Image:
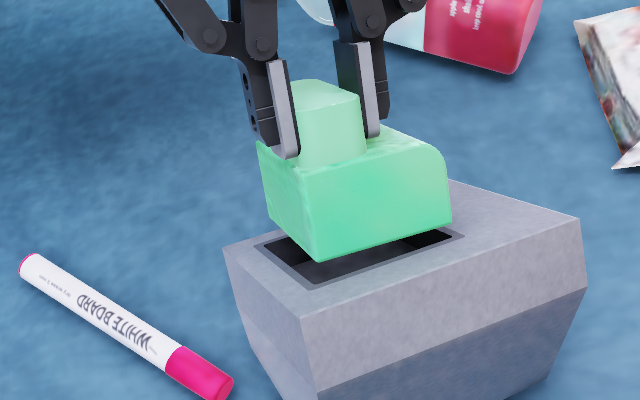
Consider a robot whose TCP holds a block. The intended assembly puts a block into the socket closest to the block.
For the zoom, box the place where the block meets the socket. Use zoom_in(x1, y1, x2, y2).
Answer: zoom_in(190, 40, 530, 380)
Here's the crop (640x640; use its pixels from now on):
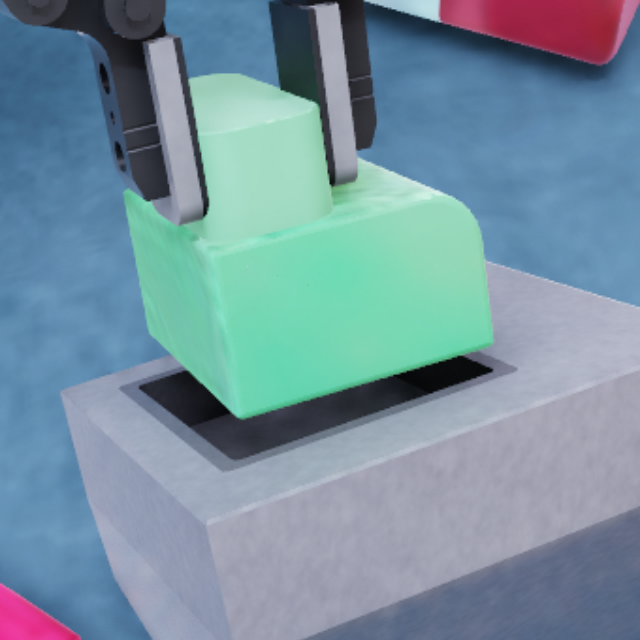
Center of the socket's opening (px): [305, 378]
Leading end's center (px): [312, 340]
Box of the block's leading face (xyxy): [148, 274, 497, 423]
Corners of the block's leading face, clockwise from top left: [148, 335], [371, 274], [497, 347], [238, 423]
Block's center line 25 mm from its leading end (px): [296, 237]
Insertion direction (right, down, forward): [0.21, 0.94, 0.27]
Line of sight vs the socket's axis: 71 deg
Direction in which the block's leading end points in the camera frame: [0.15, 0.93, 0.32]
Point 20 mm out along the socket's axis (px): [288, 297]
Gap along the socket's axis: 10 mm
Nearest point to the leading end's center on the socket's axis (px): [297, 340]
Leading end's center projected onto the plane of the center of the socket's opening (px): [320, 379]
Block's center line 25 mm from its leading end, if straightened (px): [290, 236]
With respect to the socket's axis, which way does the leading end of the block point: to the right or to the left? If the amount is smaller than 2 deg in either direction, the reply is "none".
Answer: Left
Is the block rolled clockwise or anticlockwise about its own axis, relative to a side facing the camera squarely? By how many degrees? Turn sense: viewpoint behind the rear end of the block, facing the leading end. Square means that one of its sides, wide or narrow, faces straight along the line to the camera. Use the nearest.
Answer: 20 deg anticlockwise
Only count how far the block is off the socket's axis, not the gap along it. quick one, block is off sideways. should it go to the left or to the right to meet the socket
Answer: to the left
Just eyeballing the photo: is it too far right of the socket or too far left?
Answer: It's too far right.
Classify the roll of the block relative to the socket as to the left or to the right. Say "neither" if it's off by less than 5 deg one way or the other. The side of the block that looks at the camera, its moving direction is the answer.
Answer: neither
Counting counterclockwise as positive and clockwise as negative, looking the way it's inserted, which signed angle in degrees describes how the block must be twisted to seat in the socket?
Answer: 2°
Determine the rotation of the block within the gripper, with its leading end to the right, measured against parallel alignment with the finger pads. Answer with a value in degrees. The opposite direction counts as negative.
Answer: 0
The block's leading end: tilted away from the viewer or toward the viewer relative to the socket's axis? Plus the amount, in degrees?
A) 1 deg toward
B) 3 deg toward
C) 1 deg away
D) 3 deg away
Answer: D
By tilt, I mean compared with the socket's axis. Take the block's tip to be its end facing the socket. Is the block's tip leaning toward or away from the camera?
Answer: It's leaning away from the camera.
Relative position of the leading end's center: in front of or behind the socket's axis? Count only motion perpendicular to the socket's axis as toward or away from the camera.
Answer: In front
